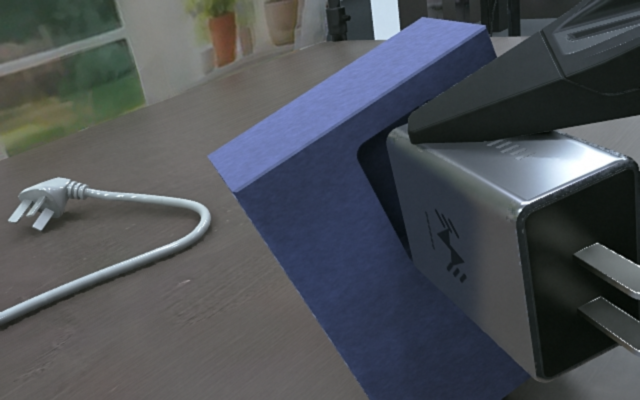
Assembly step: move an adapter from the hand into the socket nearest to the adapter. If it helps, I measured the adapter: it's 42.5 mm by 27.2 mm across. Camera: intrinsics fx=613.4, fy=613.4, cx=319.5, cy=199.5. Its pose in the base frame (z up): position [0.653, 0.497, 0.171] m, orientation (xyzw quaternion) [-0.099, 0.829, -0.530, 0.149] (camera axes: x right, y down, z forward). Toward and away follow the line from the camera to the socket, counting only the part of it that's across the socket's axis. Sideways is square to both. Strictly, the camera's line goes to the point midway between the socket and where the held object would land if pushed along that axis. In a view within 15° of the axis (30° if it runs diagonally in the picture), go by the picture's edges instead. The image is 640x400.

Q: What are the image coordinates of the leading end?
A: [444, 187]
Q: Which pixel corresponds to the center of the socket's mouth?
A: [425, 184]
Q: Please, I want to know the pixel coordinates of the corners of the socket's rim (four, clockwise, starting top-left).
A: [352, 150], [437, 93], [489, 214], [414, 267]
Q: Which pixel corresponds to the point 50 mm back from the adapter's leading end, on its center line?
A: [579, 274]
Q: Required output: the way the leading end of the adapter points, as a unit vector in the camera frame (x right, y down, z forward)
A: [-0.34, -0.35, 0.87]
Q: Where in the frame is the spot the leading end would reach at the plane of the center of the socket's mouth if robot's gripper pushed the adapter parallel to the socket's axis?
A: [420, 173]
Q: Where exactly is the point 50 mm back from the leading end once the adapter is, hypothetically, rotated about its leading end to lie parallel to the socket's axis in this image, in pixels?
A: [582, 267]
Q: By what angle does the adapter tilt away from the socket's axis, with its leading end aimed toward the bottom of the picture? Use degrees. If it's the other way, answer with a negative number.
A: -1
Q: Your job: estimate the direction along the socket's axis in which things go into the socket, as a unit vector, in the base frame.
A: [0.64, -0.77, 0.00]
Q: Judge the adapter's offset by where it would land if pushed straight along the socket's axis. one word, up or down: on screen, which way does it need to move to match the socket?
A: down
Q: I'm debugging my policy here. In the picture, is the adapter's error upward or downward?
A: Upward
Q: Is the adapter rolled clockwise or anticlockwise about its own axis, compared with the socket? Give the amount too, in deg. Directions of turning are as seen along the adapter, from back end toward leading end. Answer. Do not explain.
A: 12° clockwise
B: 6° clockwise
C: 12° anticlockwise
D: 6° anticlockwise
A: A
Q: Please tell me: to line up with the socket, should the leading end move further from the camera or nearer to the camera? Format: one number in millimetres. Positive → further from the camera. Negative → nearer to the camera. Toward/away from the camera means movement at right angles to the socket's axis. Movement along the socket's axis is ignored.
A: 3
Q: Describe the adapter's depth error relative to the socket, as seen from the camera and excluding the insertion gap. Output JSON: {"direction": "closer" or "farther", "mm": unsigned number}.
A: {"direction": "closer", "mm": 3}
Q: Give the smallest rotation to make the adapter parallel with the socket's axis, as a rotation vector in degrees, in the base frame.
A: [1, 1, 1]
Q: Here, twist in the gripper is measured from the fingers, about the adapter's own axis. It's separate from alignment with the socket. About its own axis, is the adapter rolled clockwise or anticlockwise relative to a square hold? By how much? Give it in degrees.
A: Clockwise, 5°
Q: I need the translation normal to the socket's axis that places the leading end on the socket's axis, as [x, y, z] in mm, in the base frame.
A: [-0.9, -0.7, -3.8]
